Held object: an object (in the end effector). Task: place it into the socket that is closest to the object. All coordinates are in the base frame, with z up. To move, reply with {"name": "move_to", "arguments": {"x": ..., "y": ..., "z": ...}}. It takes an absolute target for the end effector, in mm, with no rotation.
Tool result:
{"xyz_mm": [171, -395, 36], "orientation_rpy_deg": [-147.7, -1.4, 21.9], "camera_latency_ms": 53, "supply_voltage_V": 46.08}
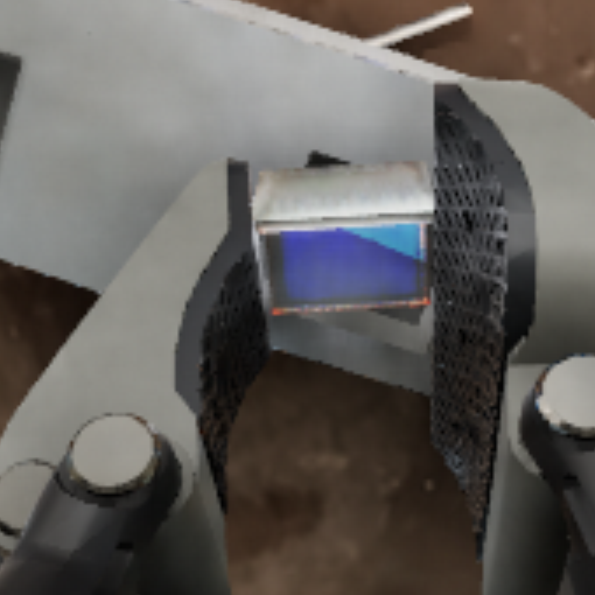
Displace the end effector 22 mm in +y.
{"name": "move_to", "arguments": {"x": 171, "y": -373, "z": 36}}
